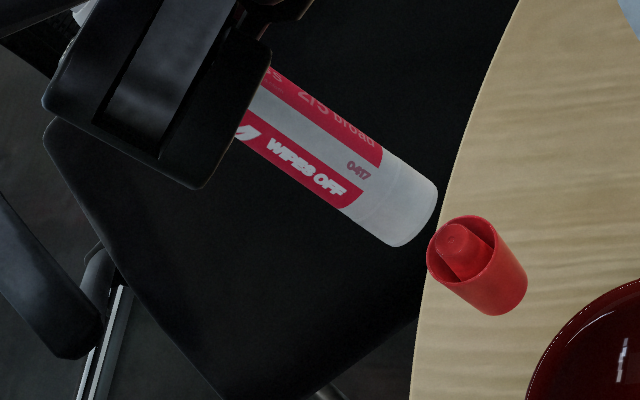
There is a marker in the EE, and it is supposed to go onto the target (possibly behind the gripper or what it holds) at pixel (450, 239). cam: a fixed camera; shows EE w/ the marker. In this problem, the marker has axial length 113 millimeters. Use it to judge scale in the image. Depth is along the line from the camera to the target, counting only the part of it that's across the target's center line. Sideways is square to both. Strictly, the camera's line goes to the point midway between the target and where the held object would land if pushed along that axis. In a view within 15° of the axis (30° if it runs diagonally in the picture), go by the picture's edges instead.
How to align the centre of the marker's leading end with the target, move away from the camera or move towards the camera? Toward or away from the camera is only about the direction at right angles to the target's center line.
Towards
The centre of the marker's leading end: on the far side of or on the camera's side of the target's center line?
Far side
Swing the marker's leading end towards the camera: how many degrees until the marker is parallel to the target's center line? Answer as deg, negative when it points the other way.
-25
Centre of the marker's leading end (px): x=413, y=215
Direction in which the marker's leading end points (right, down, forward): [0.77, 0.53, 0.36]
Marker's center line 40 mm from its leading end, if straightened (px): x=325, y=134
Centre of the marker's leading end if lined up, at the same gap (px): x=438, y=228
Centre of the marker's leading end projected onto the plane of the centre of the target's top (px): x=425, y=227
